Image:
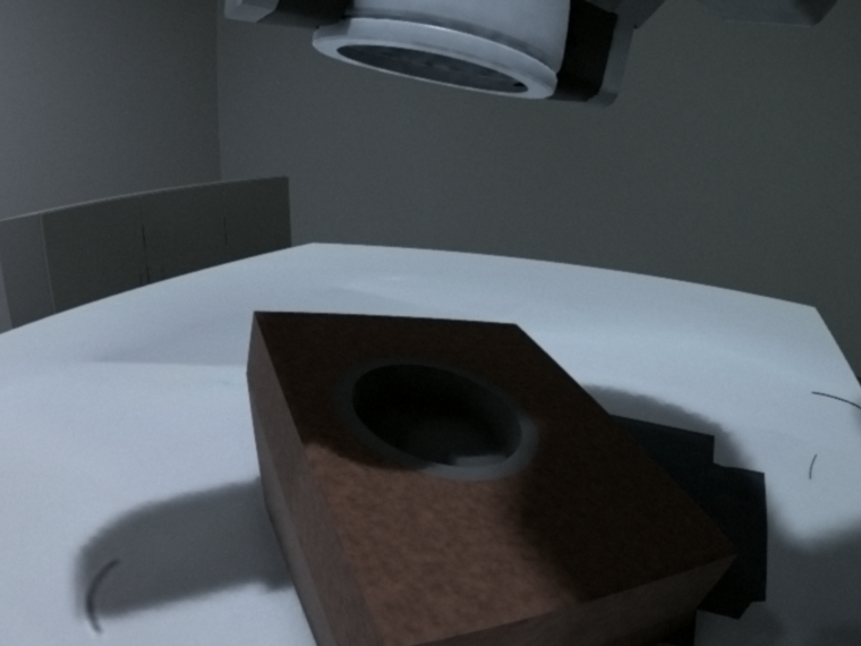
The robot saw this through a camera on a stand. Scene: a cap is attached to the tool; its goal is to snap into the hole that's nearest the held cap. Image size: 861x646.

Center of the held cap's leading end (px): [432, 68]
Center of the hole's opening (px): [438, 410]
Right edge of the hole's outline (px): [521, 433]
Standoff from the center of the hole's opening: 80 mm
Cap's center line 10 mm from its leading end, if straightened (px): [448, 13]
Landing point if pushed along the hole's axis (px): [338, 451]
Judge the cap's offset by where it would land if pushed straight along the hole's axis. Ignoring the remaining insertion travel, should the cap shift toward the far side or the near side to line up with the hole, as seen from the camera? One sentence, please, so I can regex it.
It should shift toward the far side.
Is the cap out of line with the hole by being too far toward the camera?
Yes
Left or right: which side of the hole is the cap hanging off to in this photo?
left
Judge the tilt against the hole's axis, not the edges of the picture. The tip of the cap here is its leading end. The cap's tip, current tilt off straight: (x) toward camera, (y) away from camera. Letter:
x
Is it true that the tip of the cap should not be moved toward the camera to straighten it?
Yes
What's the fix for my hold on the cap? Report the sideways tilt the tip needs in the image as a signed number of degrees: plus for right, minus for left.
-3°
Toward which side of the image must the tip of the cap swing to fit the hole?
Left
